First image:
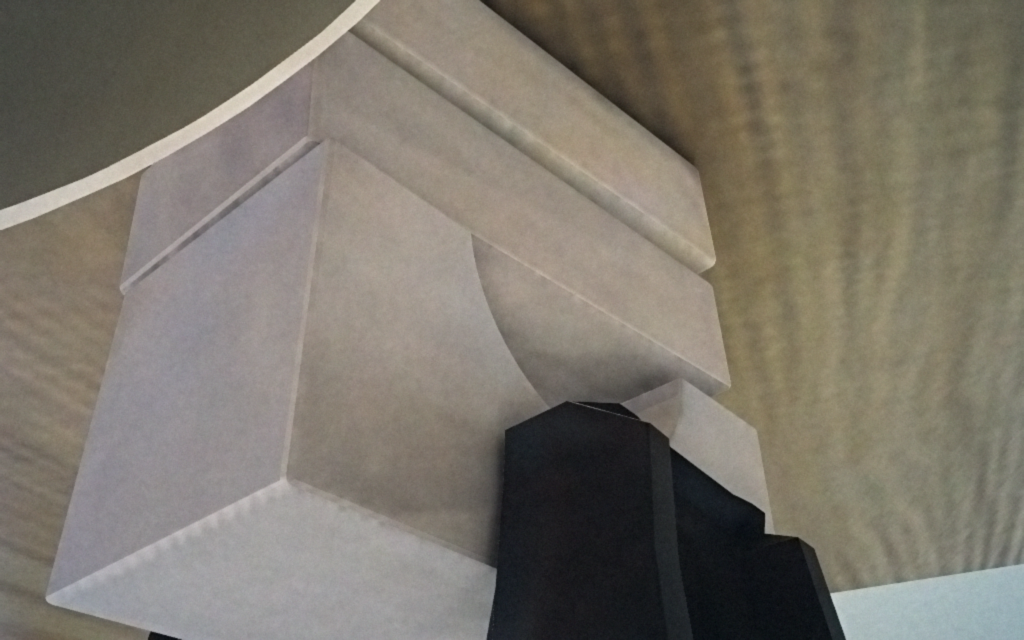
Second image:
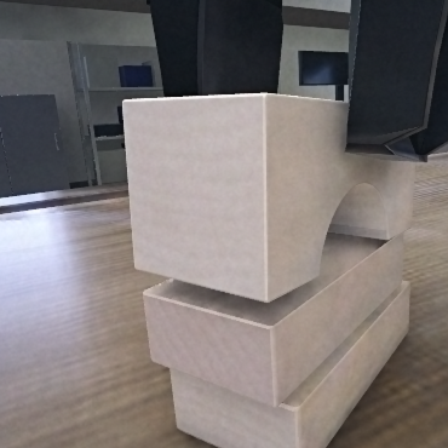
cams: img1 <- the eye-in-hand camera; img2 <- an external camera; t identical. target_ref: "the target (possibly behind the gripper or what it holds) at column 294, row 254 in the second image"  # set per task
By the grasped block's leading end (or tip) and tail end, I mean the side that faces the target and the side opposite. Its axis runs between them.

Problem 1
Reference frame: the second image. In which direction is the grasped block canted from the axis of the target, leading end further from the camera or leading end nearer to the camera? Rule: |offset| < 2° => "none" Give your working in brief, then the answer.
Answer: If it were straight, the grasped block would be seen about 72° from end-on
It's seen about 76° from end-on
Its tail end leans 76 - 72 = 4° further from the camera, so its leading end points nearer to the camera
Final answer: Nearer

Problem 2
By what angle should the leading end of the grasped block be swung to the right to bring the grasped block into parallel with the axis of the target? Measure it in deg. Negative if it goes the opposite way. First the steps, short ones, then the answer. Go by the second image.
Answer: Leading end at (297, 245)
20 mm back along its center line: (297, 151)
If it were straight, that would be at (294, 151)
The difference has a component of 3.6 px to the right
At about 4.92 px/mm, that's 3.6 / 4.92 = 0.7 mm
Its tail end leans asin(0.7 / 20) = 2° that way, so its leading end points to the left
Final answer: 2

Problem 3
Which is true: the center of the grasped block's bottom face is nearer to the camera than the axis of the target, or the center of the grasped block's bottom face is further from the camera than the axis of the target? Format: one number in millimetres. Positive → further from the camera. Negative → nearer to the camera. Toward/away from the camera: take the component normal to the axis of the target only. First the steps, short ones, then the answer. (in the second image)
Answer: The second image: leading end at (297, 245), target at (294, 254)
The first image: leading end at (474, 366), target at (457, 347)
Let g be the gap along the axis, d the offset away from the second image's camera, and s the offset to the right in the second image
s ≈ 0.6 mm
In the second image it looks 1.9 mm out along the axis: 0.95 g + 0.32 d = 1.9
In the first image it looks 1.6 mm across the axis (right is positive): -0.97 d + 0.23 s = 1.6
Solving: g = 2.5 mm, d = -1.5 mm
Final answer: -1.5

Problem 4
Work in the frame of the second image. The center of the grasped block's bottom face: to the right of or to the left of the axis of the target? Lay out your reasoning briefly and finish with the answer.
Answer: Leading end at (297, 245), target at (294, 254)
Gap along the axis ≈ 2.5 mm
Pushed straight on, it lands at (297, 256)
Its miss has a component of 2.9 px to the right
Scale that way ≈ 4.62 px/mm
Offset = 2.9 / 4.62 = 0.6 mm
Final answer: Right

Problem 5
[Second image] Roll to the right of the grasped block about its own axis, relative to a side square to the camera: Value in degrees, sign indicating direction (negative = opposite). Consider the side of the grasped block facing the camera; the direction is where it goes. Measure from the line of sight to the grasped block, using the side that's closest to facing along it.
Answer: -32

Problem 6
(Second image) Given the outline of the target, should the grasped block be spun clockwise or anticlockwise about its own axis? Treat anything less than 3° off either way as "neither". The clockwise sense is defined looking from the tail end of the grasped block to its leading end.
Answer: neither

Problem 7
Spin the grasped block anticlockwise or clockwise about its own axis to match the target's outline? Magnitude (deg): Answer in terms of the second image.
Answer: Anticlockwise, 1°
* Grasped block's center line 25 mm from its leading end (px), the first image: (470, 608)
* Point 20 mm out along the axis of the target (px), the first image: (462, 532)
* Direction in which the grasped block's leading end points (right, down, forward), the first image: [-0.01, -0.81, 0.58]
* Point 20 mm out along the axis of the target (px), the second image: (291, 163)
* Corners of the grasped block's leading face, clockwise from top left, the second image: (133, 270), (311, 216), (412, 228), (267, 304)
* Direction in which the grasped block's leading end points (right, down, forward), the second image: [0.00, 0.98, 0.22]
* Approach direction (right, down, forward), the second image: [0.03, 0.96, 0.27]
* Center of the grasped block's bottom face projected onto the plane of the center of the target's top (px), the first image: (473, 345)
